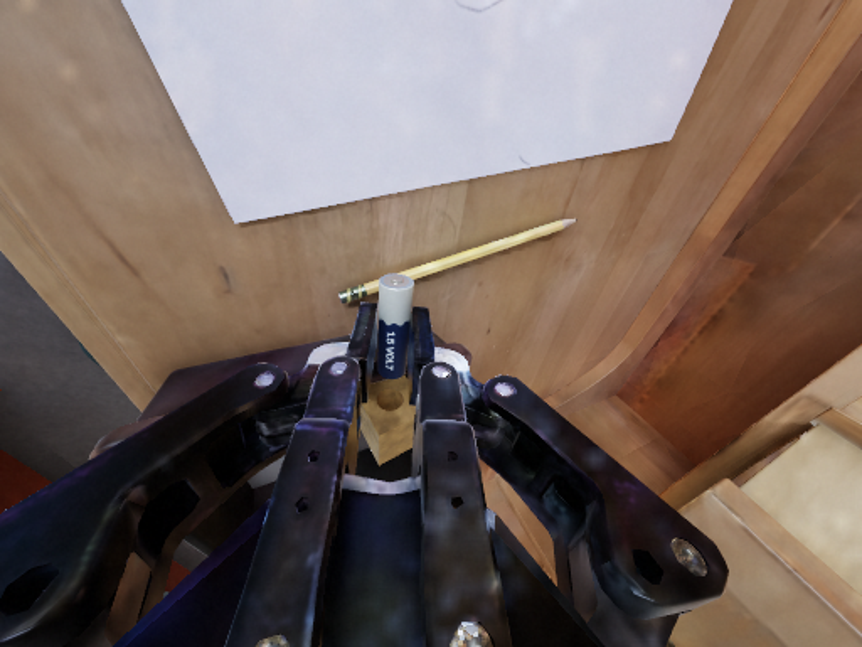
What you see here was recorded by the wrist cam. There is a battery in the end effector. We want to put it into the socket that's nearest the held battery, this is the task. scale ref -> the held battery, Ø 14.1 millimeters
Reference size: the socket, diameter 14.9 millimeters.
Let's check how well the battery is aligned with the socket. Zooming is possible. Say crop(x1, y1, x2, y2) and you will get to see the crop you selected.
crop(280, 240, 500, 460)
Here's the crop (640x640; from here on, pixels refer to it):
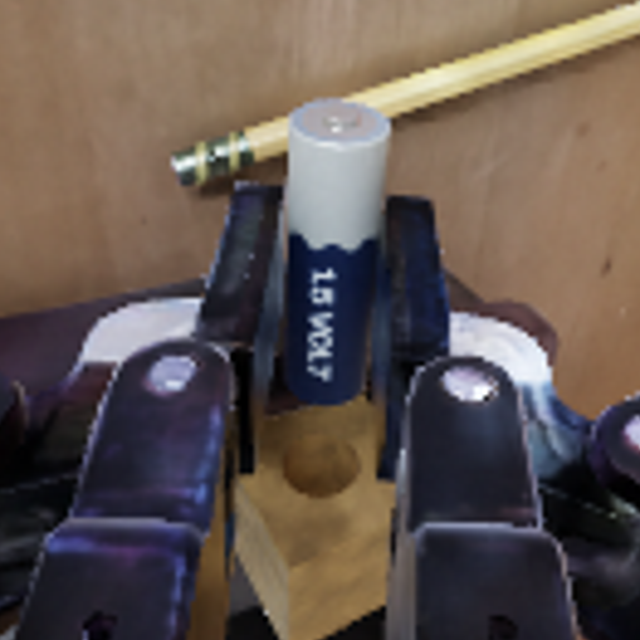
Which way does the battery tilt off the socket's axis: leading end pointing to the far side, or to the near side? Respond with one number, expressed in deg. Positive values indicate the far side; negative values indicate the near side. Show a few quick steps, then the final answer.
Leading end at (326, 377)
50 mm back along its center line: (340, 115)
If it were straight, that would be at (338, 122)
The difference has a component of 7.3 px to the far side
At about 3.61 px/mm, that's 7.3 / 3.61 = 2.0 mm
Its back end leans asin(2.0 / 50) = 2° that way, so its leading end points to the near side
Answer: -2
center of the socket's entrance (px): (321, 464)
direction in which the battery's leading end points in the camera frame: [-0.11, 0.81, 0.57]
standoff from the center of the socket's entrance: 25.7 mm
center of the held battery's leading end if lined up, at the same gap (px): (325, 371)
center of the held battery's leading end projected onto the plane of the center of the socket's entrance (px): (322, 471)
